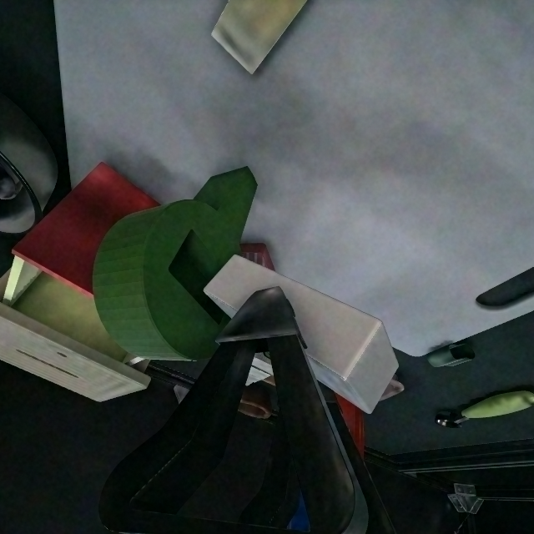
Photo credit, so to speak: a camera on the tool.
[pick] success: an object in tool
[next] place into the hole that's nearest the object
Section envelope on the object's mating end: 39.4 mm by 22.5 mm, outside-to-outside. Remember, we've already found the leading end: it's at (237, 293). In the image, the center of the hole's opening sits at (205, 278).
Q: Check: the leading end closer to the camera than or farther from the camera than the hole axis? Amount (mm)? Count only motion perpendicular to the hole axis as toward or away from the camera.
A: farther, 8.0 mm
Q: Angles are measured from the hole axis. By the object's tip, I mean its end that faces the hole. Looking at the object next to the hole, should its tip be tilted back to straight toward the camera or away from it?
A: Its tip should be tilted back toward the camera.
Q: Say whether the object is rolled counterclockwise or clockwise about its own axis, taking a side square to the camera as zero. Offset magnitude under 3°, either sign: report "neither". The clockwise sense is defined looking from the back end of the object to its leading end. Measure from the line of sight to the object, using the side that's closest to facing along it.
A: clockwise
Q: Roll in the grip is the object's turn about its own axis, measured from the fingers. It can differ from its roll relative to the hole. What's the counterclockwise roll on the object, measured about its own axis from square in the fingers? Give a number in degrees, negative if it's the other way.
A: +6
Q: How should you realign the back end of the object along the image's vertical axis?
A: Tilt it up
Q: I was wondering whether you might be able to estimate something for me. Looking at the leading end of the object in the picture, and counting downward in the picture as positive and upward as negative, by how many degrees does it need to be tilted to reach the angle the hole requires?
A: +23°
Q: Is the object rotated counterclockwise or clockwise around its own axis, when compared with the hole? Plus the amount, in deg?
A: counterclockwise, 5°
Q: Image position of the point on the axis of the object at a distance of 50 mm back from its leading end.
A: (316, 338)
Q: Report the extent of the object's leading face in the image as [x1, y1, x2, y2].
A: [200, 252, 267, 329]
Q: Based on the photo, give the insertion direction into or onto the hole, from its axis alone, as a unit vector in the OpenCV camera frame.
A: [-0.88, 0.11, 0.47]
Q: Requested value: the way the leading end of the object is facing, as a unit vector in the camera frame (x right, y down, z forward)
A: [-0.68, -0.30, 0.67]
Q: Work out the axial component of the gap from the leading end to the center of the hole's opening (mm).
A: 12.3 mm
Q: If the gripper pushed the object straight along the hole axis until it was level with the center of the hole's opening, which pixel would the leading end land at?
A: (217, 294)
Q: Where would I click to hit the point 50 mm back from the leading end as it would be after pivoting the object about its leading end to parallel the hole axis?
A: (336, 284)
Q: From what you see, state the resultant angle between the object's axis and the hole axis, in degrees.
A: 29°
